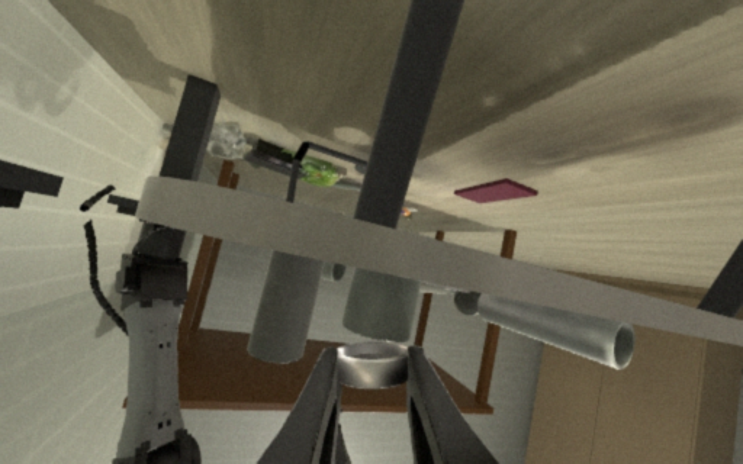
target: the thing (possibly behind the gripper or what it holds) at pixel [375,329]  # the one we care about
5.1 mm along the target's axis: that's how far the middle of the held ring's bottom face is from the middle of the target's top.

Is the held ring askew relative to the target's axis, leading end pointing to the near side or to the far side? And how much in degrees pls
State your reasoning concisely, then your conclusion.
Leading end at x=372, y=350
10 mm back along its center line: x=372, y=380
If it were straight, that would be at x=366, y=379
The difference has a component of 0.6 px to the near side
At about 1.23 px/mm, that's 0.6 / 1.23 = 0.5 mm
Its rear end leans asin(0.5 / 10) = 3° that way, so its leading end points to the far side
So: 3° to the far side
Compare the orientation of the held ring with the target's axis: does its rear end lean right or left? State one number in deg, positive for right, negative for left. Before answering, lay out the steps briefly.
Leading end at x=372, y=350
10 mm back along its center line: x=372, y=380
If it were straight, that would be at x=366, y=379
The difference has a component of 6.7 px right
At about 2.94 px/mm, that's 6.7 / 2.94 = 2.3 mm
Its rear end leans asin(2.3 / 10) = 13° that way, so its leading end points left
So: 13
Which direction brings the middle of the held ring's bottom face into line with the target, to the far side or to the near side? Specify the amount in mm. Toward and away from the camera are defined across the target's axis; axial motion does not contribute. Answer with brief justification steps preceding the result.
Leading end at x=372, y=350, target at x=375, y=329
Gap along the axis ≈ 5.1 mm
Pushed straight on, it lands at x=375, y=335
Its miss has a component of 5.2 px to the near side
Scale that way ≈ 0.71 px/mm
Offset = 5.2 / 0.71 = 7.3 mm
So: 7.3 mm to the far side
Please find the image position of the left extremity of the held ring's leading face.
x=335, y=349
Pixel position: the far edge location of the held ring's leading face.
x=374, y=341
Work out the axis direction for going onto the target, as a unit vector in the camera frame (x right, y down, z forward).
[0.22, -0.97, 0.09]
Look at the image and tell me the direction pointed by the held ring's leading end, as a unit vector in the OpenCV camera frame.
[-0.01, -0.99, 0.15]
